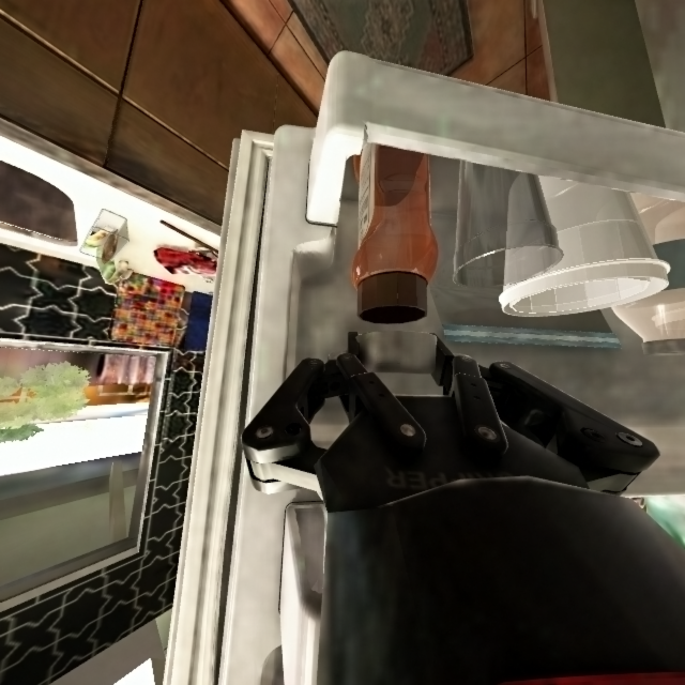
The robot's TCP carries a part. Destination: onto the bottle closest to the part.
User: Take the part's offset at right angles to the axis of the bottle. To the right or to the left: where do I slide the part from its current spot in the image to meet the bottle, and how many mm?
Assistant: To the left, 2.2 mm
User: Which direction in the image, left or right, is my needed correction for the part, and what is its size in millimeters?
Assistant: Left, 2.2 mm
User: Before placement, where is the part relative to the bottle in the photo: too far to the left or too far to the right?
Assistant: It's too far to the right.
